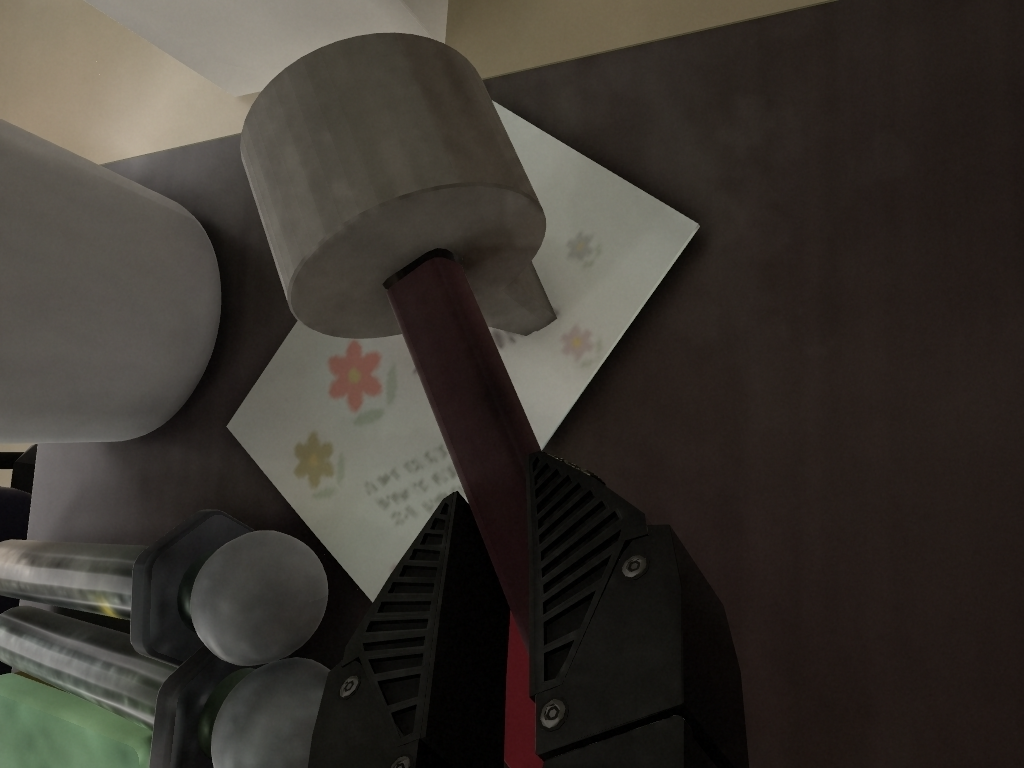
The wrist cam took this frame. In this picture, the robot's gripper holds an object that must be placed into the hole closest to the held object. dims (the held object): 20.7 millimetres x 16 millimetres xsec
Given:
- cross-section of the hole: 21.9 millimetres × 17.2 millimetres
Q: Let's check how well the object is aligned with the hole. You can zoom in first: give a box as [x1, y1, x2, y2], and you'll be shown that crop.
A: [250, 180, 630, 560]
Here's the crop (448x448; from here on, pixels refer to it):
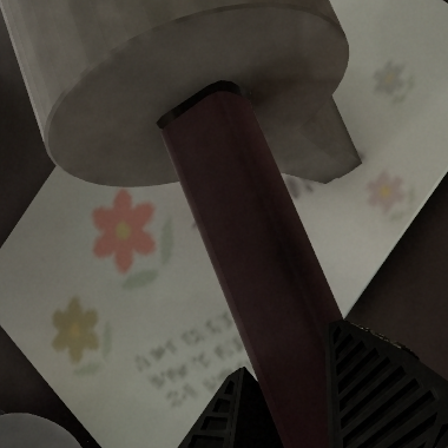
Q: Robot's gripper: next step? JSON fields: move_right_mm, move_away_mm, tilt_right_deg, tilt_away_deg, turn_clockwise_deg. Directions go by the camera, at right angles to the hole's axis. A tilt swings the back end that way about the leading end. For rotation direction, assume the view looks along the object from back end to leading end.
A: {"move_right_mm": 0.5, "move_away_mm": 0.4, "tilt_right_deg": -1, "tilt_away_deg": -1, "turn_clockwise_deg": 5}
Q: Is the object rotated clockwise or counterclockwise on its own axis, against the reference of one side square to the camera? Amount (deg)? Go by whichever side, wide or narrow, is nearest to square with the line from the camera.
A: 29 deg counterclockwise
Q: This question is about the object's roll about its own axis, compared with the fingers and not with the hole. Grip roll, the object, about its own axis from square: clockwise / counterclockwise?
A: Counterclockwise
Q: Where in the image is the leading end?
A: (205, 117)
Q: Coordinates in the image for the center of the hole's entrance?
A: (204, 110)
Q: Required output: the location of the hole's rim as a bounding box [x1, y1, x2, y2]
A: [156, 80, 251, 136]
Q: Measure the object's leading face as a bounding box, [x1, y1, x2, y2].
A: [160, 91, 250, 142]
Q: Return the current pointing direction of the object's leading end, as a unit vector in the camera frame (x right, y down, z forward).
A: [-0.38, -0.89, 0.25]
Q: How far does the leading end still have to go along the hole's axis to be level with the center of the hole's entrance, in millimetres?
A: 2.3 mm
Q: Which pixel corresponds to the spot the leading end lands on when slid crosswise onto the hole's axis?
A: (208, 117)
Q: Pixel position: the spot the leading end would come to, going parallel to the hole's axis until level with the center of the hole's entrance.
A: (202, 110)
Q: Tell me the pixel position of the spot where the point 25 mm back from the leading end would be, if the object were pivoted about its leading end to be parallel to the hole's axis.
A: (241, 208)
